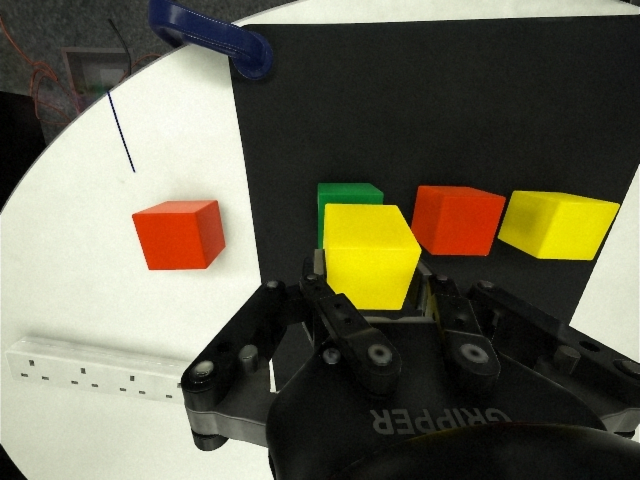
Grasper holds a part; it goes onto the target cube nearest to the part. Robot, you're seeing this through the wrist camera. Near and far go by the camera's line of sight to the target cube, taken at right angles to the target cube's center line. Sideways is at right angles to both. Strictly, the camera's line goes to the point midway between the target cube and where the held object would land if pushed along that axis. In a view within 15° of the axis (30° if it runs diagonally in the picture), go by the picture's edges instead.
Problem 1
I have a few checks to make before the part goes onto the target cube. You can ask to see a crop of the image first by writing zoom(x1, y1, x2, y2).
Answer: zoom(280, 170, 420, 310)
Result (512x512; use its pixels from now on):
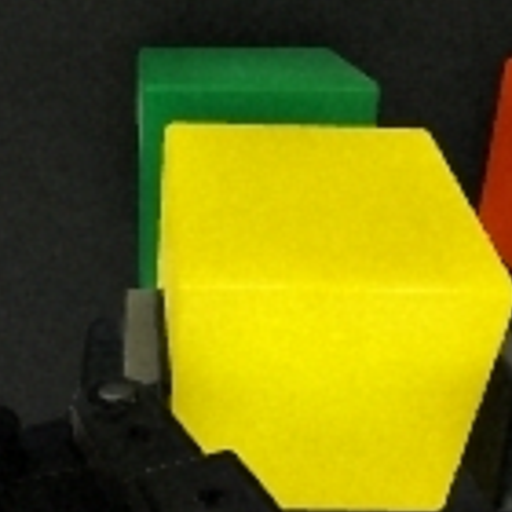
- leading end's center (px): (281, 232)
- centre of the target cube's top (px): (256, 198)
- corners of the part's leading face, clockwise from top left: (165, 119), (429, 124), (380, 327), (155, 324)
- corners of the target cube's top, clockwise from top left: (140, 83), (382, 82), (360, 302), (140, 304)
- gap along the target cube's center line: 13.6 mm
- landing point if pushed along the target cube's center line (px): (271, 210)
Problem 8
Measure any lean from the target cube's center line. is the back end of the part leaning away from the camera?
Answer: yes
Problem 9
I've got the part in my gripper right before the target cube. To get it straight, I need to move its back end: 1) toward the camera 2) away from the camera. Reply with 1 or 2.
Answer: 1
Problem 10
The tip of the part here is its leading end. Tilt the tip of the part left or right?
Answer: Left
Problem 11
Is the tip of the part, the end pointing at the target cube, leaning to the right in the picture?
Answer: Yes
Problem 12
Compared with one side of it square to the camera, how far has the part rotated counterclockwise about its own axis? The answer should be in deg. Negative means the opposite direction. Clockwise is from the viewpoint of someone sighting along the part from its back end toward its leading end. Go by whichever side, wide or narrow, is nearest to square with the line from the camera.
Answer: -18
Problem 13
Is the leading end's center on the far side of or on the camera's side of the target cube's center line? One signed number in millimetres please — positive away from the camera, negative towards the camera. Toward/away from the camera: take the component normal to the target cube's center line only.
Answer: 4.0
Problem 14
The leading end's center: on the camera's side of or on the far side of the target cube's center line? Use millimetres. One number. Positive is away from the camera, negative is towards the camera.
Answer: 4.0
